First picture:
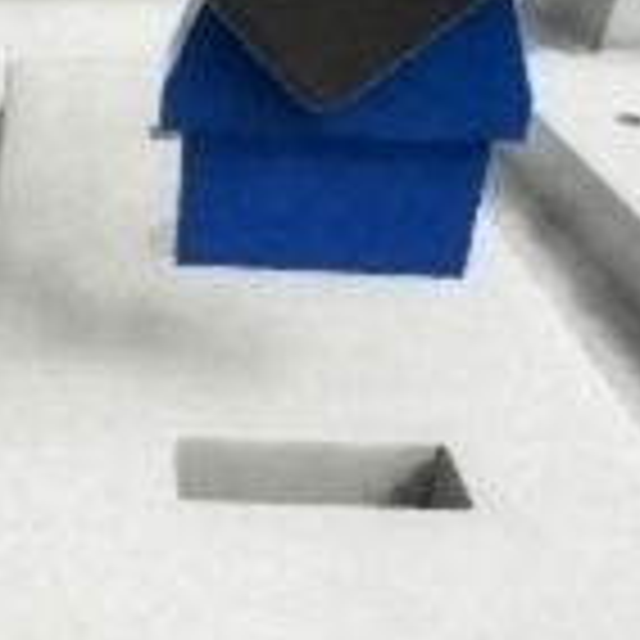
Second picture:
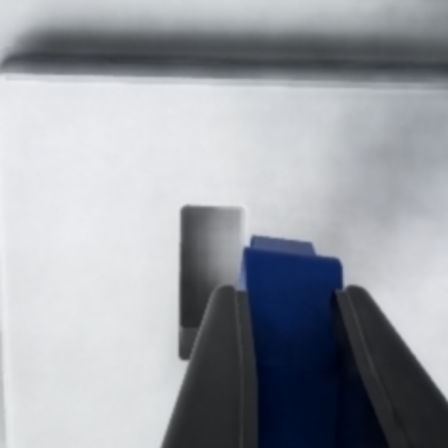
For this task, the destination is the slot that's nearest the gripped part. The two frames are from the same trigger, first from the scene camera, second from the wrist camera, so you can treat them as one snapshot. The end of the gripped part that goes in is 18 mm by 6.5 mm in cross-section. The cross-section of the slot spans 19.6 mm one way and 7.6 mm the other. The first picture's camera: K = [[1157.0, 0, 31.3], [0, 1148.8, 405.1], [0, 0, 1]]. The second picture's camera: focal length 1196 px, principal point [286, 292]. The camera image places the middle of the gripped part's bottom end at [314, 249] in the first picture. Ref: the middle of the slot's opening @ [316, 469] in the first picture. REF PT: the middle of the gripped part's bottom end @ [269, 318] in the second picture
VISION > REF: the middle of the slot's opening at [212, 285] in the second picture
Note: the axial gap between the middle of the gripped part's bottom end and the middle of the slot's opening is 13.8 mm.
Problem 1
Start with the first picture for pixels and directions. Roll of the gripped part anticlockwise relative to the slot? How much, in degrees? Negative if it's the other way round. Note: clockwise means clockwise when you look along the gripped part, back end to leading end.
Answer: -7
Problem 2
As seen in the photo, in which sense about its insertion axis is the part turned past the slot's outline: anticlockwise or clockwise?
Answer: clockwise
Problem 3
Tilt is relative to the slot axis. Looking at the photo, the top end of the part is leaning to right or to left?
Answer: left
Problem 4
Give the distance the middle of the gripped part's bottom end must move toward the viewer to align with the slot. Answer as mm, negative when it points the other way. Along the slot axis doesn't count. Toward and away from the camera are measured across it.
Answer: 5.2
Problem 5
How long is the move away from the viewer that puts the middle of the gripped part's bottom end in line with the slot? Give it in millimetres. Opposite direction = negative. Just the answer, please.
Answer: -5.2
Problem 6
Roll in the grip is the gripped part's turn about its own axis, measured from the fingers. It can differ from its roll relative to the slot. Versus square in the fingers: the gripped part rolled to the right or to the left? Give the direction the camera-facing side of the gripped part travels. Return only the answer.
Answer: left
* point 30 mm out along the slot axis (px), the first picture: [405, 28]
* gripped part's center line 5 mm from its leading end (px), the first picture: [323, 178]
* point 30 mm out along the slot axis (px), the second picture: [218, 394]
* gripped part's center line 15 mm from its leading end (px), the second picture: [280, 370]
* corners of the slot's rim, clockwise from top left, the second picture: [180, 205], [246, 206], [242, 360], [179, 360]
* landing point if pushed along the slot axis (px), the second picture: [261, 275]
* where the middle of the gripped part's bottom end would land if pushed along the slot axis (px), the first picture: [283, 421]
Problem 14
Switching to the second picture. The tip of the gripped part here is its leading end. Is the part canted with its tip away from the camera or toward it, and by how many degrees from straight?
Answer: Tip away from the camera, 2°
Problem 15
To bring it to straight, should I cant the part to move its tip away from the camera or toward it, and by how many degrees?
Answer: Tip toward the camera, 2°
